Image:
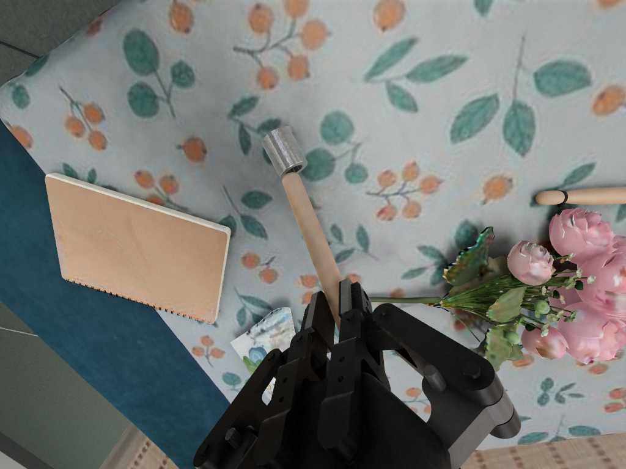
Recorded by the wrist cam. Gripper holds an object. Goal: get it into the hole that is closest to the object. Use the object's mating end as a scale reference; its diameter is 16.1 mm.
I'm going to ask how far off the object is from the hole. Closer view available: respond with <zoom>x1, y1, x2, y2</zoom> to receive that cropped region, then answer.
<zoom>270, 150, 370, 250</zoom>
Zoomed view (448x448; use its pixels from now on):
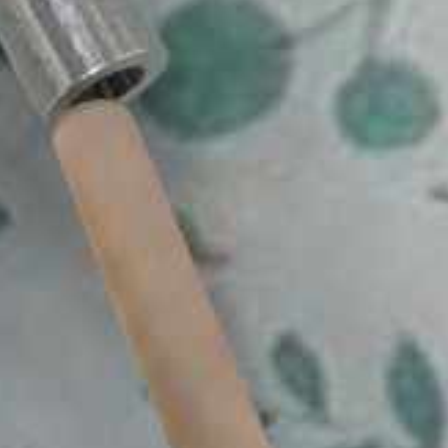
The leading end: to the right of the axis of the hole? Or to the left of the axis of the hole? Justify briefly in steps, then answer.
Leading end at (87, 115), hole at (107, 90)
Gap along the axis ≈ 3.2 mm
Pushed straight in, it lands at (79, 101)
Its miss has a component of 29.6 px left
Scale that way ≈ 5.11 px/mm
Offset = 29.6 / 5.11 = 5.8 mm
So: left
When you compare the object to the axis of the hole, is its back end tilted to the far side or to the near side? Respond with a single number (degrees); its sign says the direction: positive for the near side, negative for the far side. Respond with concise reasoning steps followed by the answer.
If it were straight, the object would be seen about 74° from end-on
It's seen about 54° from end-on
Its back end leans 74 - 54 = 20° to the near side, so its leading end points to the far side
So: 20
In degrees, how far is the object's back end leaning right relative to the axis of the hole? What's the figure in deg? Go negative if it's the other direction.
-6
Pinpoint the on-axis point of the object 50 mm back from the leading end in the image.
(173, 332)
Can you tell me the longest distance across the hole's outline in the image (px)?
86 px
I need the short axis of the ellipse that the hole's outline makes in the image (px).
26 px
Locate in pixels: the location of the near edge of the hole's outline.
(101, 78)
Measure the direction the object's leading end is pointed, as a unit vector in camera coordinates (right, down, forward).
[-0.34, -0.86, 0.38]
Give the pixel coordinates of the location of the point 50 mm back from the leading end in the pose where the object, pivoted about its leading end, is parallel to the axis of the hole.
(209, 340)
